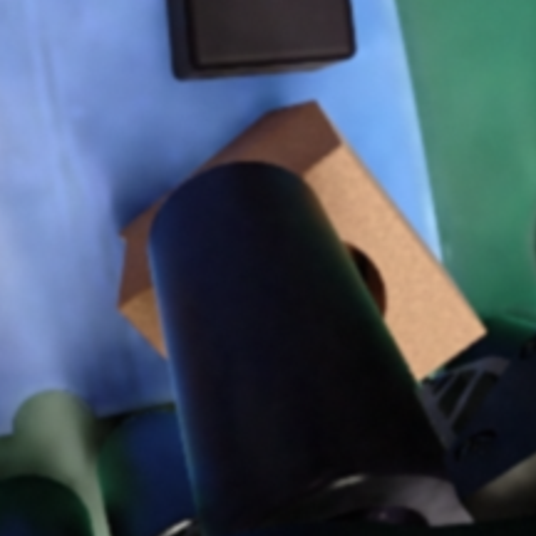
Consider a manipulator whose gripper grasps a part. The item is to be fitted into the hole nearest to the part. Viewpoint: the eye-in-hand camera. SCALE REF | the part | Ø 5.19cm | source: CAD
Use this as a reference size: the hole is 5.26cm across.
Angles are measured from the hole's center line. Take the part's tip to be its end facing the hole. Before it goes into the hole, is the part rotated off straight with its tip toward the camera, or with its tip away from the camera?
It's rotated with its tip toward the camera.

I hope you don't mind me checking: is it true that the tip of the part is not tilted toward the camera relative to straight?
No

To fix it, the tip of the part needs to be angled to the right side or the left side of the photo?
It needs to be angled to the right side.

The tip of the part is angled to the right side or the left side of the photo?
It is angled to the left side.

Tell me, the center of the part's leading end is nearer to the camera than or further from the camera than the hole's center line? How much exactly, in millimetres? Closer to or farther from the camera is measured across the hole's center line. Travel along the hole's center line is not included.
31.8 mm nearer

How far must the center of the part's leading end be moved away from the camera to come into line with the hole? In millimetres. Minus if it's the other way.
31.8
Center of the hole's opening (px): (302, 311)
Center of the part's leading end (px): (237, 238)
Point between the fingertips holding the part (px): (312, 426)
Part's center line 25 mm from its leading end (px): (255, 290)
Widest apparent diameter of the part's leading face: 181 px
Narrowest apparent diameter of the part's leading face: 145 px
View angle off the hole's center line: 30 degrees
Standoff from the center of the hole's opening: 5.5 mm
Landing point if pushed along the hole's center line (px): (236, 231)
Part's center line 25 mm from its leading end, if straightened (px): (243, 277)
